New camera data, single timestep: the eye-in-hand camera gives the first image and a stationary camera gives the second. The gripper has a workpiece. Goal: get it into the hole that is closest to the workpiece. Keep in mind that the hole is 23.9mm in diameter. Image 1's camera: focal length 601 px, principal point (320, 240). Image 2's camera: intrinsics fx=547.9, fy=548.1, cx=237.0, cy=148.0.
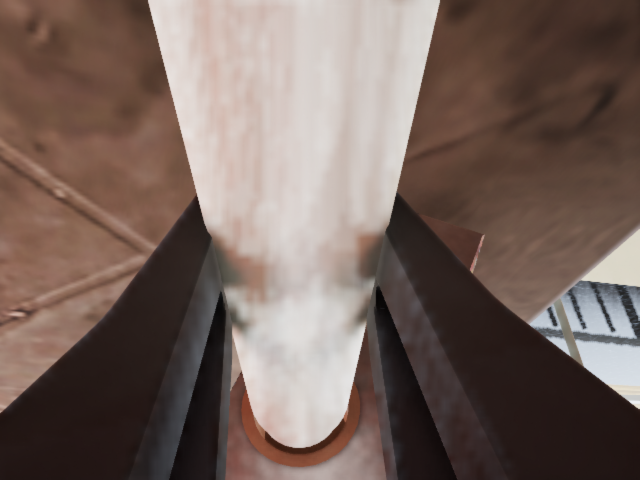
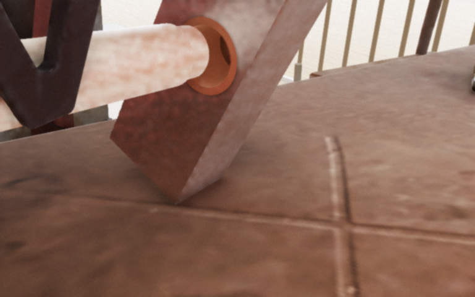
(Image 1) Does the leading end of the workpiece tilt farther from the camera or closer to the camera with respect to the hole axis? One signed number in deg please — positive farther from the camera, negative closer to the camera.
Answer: +3

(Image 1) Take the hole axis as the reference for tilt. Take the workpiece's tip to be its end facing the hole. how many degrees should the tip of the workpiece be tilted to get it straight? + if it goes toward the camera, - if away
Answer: +3°

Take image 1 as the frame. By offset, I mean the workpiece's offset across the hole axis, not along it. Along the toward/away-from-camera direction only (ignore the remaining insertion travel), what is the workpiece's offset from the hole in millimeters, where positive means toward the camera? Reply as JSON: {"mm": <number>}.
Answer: {"mm": 4}

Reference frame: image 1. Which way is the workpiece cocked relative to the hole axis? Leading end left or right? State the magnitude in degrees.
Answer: 3° left

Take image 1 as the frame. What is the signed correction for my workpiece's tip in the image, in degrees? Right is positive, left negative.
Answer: 3°
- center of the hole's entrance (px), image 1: (300, 405)
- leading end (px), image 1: (299, 407)
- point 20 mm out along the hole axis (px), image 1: (294, 374)
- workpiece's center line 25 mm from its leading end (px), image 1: (299, 369)
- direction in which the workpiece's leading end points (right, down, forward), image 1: [-0.03, 0.55, 0.84]
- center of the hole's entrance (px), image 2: (204, 56)
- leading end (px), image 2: (190, 51)
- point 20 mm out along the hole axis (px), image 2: (169, 67)
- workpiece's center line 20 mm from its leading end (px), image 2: (150, 58)
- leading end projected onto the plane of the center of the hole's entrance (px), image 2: (204, 47)
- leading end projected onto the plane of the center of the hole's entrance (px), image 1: (301, 419)

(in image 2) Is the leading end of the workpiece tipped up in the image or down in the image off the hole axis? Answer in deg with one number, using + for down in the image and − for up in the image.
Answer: +4

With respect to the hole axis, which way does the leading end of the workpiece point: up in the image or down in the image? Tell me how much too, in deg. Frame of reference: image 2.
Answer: 4° down
